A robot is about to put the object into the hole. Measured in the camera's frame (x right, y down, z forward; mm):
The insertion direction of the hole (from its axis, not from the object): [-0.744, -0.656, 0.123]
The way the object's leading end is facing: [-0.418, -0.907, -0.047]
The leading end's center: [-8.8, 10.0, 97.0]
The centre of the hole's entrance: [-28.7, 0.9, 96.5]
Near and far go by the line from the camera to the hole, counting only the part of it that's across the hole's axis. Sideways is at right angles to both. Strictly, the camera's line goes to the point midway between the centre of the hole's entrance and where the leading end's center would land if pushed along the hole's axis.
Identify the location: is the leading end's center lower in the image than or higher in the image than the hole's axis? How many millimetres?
Higher, 7 mm

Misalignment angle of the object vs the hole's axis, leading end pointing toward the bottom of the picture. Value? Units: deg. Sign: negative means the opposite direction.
-22

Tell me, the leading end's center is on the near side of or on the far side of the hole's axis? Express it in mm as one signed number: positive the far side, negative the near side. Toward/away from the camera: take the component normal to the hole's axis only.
2

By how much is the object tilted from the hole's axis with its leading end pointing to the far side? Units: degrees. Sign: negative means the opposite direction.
-14
